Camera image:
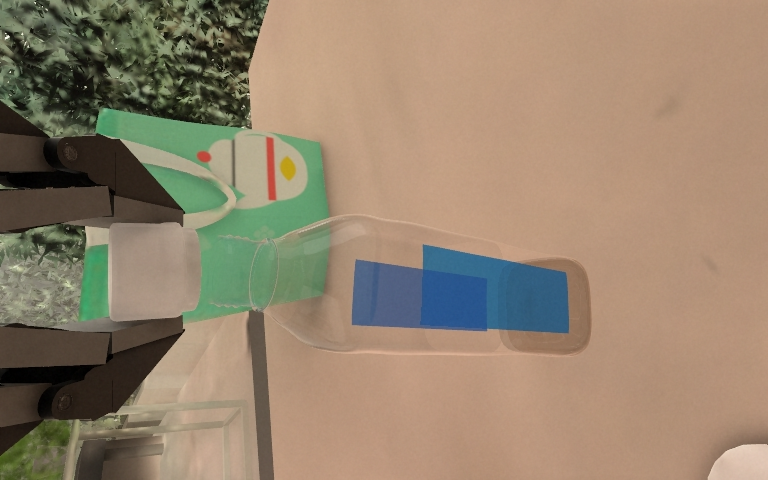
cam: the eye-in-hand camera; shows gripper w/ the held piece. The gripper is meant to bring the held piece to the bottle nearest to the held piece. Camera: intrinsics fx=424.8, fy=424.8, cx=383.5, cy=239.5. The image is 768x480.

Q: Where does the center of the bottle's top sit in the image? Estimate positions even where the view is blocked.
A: (220, 269)
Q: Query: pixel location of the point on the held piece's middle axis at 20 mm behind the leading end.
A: (126, 271)
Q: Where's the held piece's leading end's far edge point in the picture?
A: (185, 268)
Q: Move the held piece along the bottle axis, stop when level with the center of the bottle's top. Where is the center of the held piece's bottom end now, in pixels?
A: (221, 272)
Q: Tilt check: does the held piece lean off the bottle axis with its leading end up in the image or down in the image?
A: up
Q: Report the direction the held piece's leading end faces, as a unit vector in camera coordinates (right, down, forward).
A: [0.82, 0.00, 0.57]
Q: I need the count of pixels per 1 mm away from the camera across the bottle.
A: 0.7
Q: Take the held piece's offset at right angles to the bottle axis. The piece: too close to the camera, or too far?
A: Too close
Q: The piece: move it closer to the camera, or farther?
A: Farther
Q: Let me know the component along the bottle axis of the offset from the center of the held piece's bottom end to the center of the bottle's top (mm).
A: 9.9 mm
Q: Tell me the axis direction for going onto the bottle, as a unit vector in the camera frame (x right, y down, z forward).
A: [0.82, 0.16, 0.55]
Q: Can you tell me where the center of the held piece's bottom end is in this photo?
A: (192, 269)
